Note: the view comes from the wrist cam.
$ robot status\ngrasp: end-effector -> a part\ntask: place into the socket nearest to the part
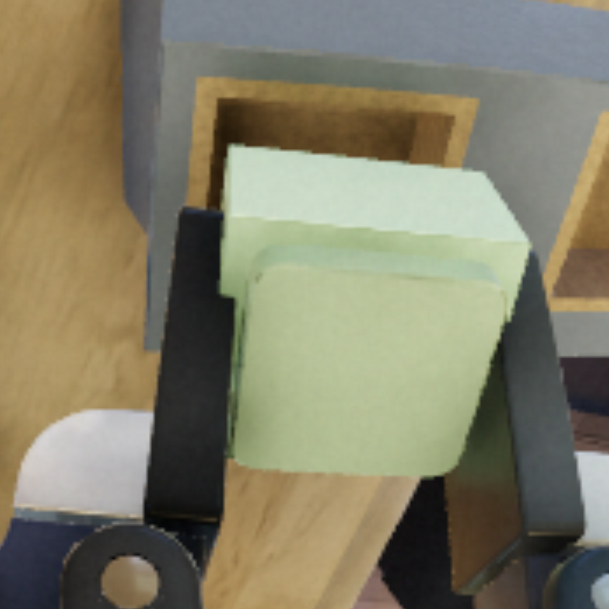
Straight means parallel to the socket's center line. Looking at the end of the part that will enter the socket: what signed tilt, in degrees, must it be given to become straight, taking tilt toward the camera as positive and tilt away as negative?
10°
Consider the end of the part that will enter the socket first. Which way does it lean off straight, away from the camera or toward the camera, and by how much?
Away from the camera, 10°
